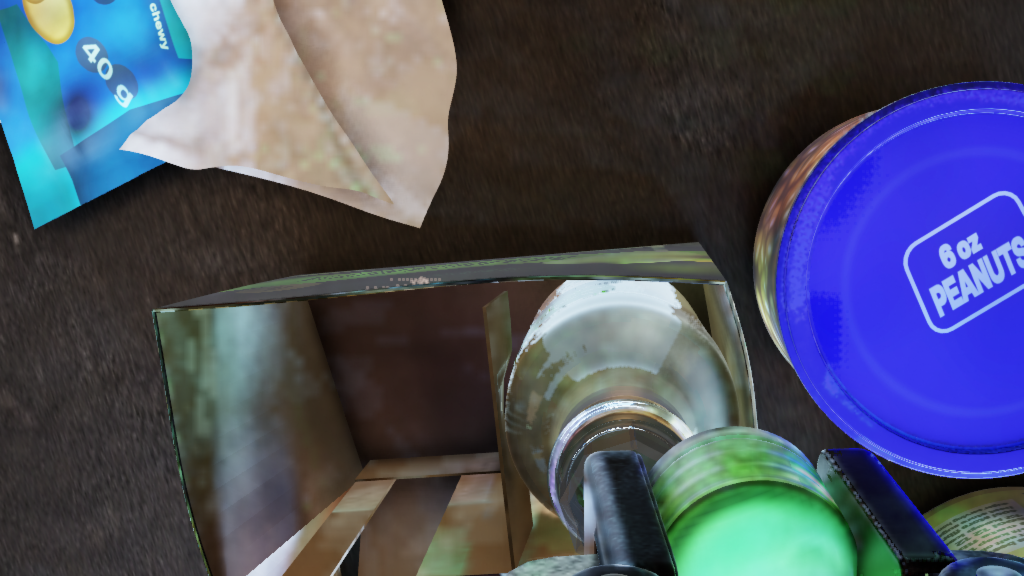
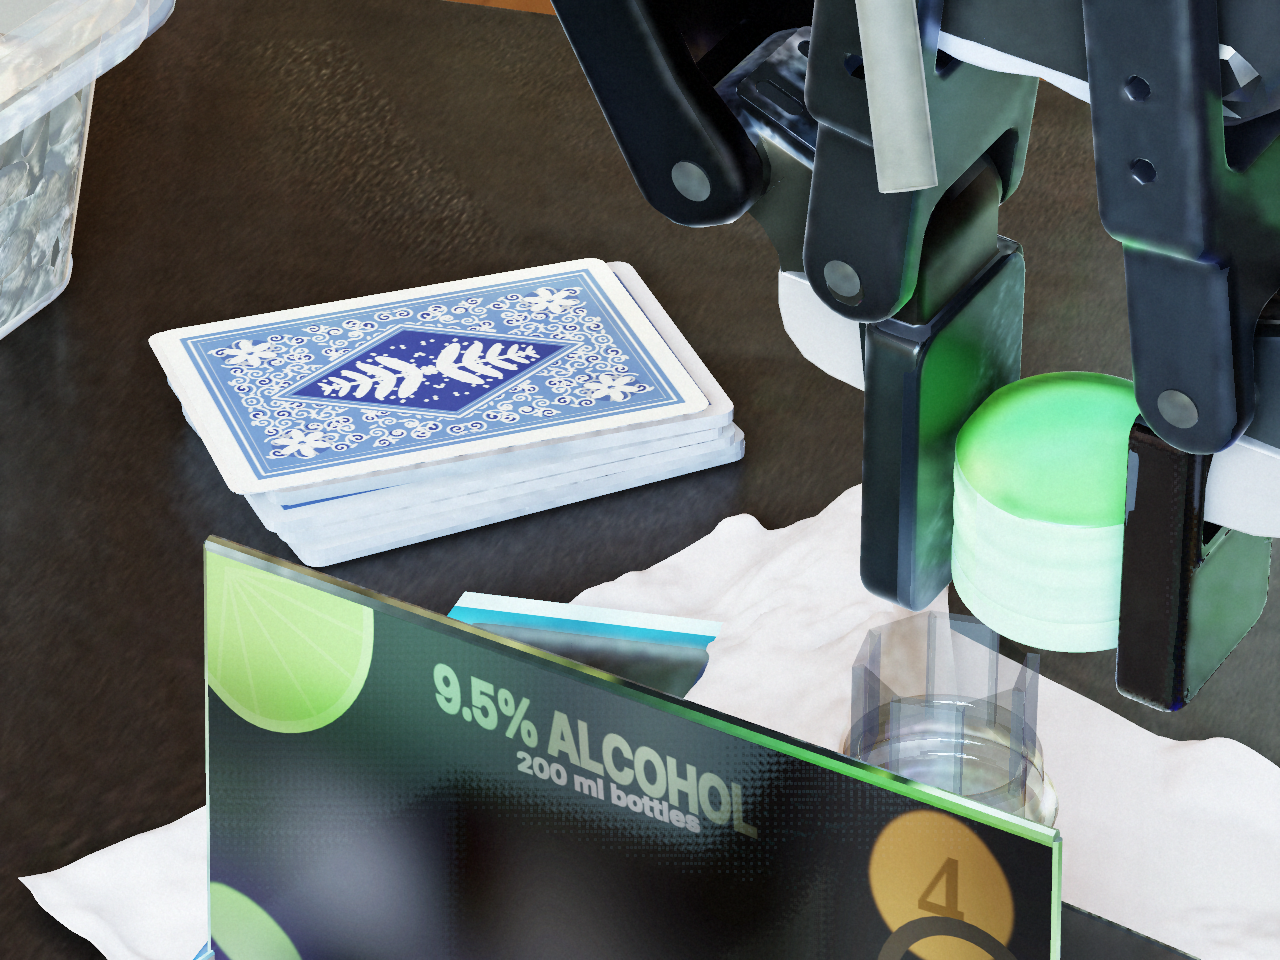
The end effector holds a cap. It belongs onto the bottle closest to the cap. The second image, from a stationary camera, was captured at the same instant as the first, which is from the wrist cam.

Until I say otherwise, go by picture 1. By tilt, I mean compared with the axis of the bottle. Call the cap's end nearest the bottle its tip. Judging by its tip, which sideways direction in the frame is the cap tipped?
Left
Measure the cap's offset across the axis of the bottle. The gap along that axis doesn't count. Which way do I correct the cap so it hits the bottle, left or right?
left
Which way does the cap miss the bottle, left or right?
right
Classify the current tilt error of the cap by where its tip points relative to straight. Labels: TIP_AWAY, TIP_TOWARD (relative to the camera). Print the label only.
TIP_TOWARD
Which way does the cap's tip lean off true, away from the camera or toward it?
Toward
